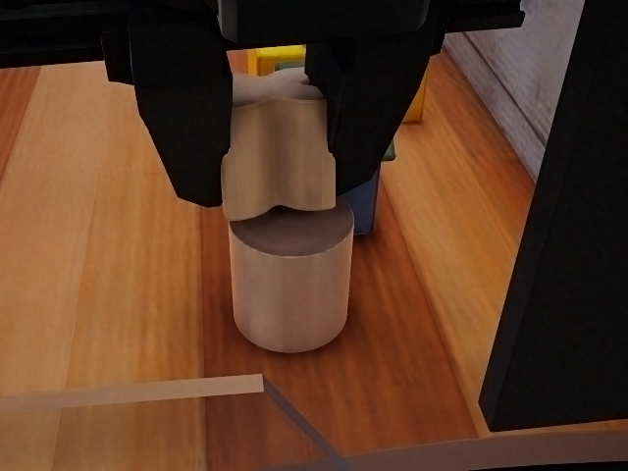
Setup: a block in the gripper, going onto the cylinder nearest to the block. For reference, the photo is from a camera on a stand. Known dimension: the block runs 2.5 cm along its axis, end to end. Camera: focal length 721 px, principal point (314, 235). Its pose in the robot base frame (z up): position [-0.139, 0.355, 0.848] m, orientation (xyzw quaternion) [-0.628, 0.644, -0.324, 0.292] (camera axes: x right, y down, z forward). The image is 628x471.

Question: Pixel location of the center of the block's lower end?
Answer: (273, 192)
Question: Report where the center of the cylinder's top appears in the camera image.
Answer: (291, 215)
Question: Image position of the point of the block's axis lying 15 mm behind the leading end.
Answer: (270, 130)
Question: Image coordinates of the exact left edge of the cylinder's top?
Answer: (227, 215)
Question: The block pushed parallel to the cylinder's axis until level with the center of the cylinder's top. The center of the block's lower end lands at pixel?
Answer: (273, 206)
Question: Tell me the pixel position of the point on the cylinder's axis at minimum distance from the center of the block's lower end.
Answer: (291, 202)
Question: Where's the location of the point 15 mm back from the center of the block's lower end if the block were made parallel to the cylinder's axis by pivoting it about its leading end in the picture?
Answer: (272, 135)
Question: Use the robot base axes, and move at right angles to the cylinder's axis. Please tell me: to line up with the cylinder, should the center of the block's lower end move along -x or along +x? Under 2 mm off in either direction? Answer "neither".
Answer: -x
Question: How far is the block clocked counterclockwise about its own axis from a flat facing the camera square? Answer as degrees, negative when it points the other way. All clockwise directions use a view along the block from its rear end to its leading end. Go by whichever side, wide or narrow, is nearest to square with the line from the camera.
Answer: 9
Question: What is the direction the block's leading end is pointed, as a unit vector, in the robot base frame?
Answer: [-0.17, -0.04, -0.99]
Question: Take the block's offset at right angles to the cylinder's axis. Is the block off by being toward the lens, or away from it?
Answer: Away from the lens, 3.8 mm.
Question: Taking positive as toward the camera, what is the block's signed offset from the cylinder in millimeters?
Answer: -3.8 mm
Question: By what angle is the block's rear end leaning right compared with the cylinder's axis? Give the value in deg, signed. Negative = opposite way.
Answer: -2
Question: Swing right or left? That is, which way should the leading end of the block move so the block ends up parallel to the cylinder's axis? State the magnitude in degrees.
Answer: 2° left
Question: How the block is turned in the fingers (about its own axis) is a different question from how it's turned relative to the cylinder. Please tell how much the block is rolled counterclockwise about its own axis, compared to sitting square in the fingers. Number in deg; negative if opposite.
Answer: -1
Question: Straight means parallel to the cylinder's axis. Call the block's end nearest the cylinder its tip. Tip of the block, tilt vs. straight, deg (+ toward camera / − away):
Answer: 10°
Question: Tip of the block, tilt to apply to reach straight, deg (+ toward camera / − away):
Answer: -10°
